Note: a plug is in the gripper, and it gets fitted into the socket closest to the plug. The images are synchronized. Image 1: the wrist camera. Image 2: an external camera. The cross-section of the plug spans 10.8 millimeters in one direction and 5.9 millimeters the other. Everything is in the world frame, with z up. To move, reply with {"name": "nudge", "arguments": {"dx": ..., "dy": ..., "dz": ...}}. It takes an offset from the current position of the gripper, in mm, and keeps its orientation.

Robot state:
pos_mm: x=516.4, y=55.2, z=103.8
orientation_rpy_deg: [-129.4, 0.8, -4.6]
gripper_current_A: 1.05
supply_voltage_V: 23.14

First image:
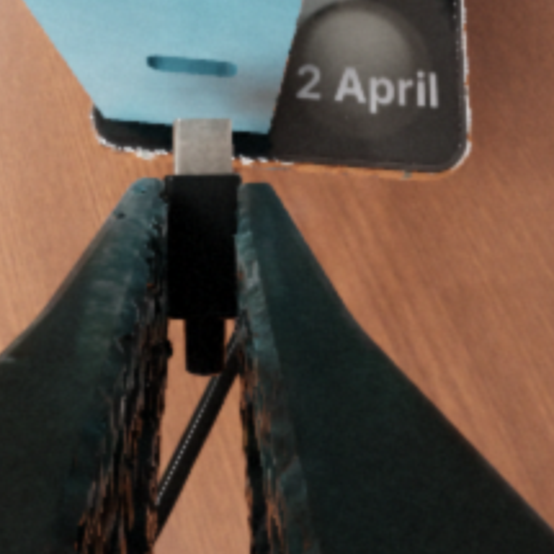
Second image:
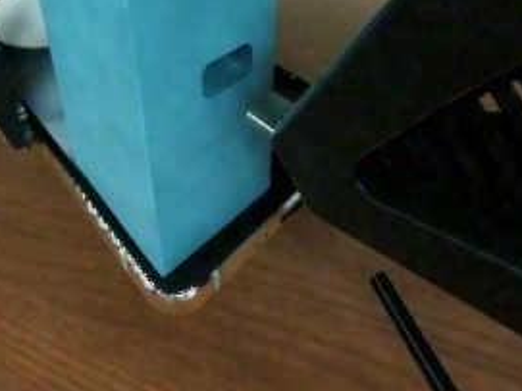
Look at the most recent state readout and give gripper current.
1.05 A
